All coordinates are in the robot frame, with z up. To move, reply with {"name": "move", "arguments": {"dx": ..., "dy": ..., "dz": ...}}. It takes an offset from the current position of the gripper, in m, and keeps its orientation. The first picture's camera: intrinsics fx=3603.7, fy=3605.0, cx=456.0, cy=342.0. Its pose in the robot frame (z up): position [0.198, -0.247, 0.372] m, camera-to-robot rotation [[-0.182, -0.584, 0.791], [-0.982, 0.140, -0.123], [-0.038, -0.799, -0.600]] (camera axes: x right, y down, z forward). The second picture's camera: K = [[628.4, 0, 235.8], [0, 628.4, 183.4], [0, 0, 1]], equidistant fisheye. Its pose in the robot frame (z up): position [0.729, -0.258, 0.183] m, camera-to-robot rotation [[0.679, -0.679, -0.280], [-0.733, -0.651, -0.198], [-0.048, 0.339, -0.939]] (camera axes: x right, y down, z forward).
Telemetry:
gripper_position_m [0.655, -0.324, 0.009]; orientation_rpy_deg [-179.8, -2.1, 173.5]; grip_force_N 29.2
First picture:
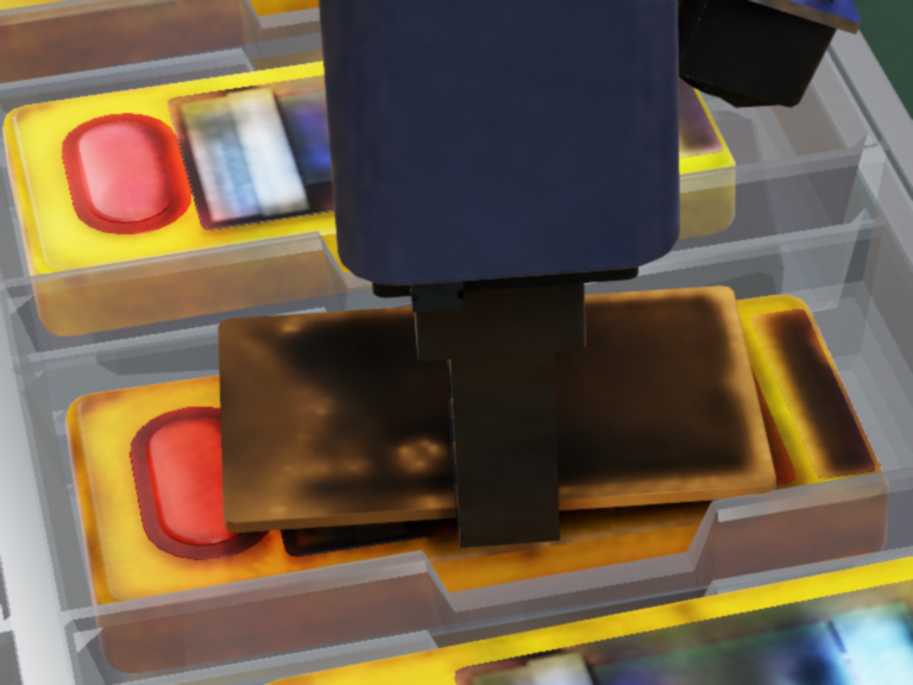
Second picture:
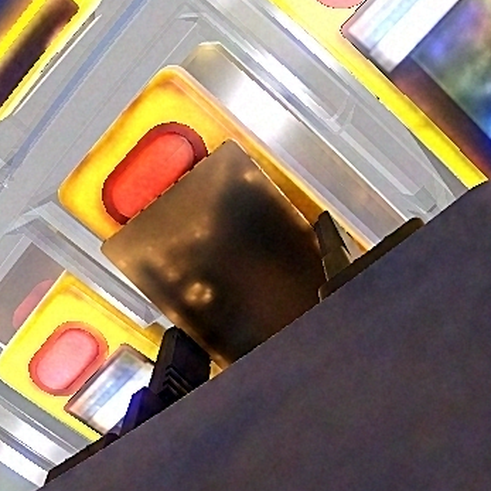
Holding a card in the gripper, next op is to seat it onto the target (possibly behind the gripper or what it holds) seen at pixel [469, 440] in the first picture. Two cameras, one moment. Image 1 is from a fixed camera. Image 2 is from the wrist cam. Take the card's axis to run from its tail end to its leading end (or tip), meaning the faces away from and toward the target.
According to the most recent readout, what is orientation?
[-179.8, -2.1, 173.5]
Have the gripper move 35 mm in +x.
{"name": "move", "arguments": {"dx": 0.035, "dy": 0.000, "dz": 0.000}}
